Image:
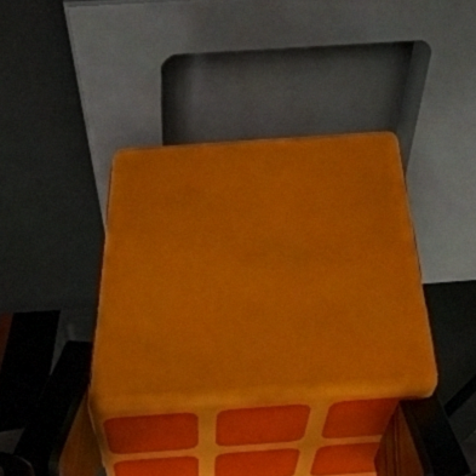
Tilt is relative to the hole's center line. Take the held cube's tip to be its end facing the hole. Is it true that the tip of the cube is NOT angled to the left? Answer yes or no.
yes
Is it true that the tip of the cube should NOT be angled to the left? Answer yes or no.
no
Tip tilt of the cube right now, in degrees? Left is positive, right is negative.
-3.2°
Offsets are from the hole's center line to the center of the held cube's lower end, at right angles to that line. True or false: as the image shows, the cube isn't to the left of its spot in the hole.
False
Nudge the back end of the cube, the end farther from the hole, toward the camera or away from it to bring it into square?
Toward the camera
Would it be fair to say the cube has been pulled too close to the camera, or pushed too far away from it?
pushed
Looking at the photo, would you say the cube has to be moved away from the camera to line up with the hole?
No
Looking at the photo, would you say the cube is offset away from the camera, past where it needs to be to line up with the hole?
Yes
